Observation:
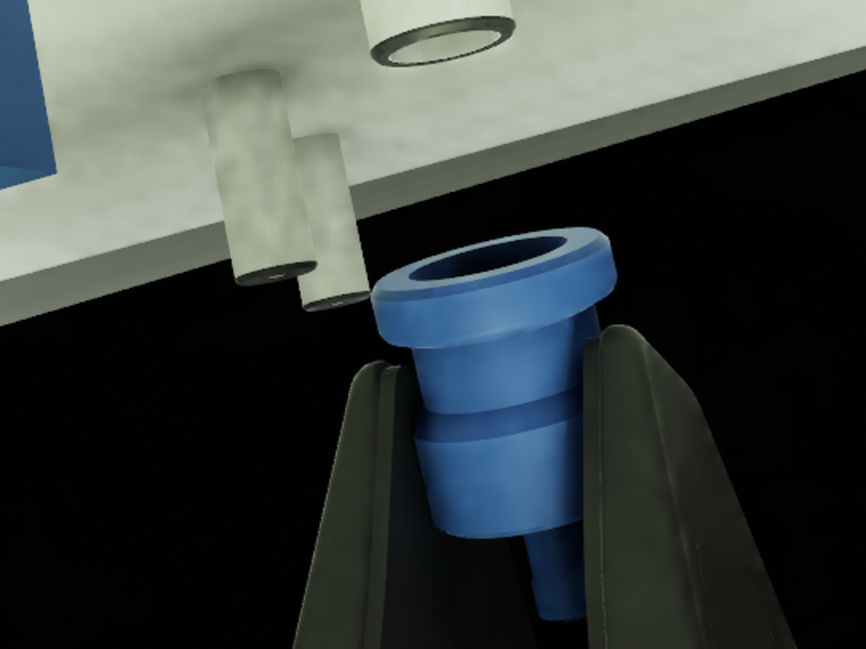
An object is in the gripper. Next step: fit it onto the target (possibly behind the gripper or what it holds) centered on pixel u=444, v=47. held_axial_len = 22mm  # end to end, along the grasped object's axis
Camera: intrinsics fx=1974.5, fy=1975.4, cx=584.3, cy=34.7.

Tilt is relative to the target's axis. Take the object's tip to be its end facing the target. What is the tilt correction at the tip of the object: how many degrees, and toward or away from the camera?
15° away from the camera

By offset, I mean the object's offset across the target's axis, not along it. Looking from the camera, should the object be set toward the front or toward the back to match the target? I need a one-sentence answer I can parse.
It should be set toward the front.
